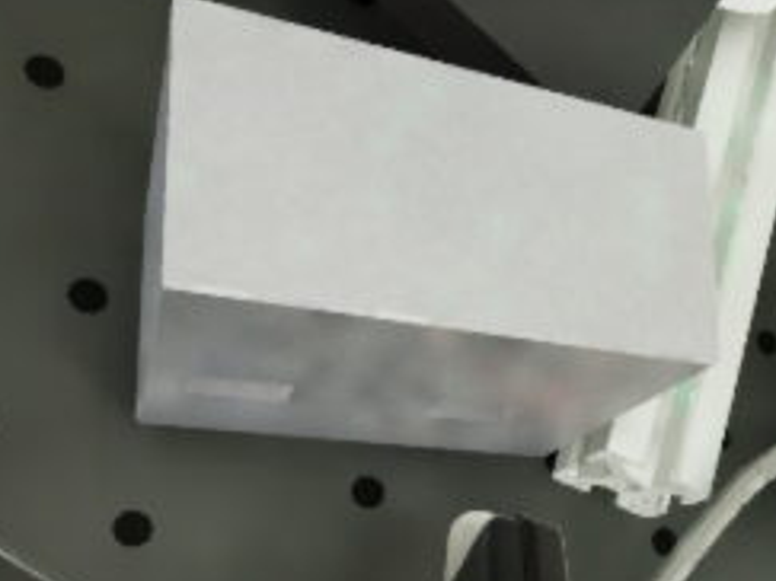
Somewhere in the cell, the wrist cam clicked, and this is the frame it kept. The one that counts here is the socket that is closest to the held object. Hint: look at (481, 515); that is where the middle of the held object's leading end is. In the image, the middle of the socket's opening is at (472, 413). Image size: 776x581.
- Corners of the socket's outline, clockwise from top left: (423, 415), (439, 401), (522, 410), (503, 423)
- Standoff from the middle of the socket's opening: 15.6 mm
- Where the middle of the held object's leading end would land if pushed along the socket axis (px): (479, 411)

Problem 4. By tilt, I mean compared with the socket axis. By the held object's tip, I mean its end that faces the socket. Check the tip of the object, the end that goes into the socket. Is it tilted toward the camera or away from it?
Away from it

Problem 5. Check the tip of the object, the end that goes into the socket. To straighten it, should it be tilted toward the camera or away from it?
Toward the camera

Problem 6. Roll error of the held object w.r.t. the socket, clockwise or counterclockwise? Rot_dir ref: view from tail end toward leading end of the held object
Counterclockwise

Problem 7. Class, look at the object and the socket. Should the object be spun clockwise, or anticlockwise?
clockwise
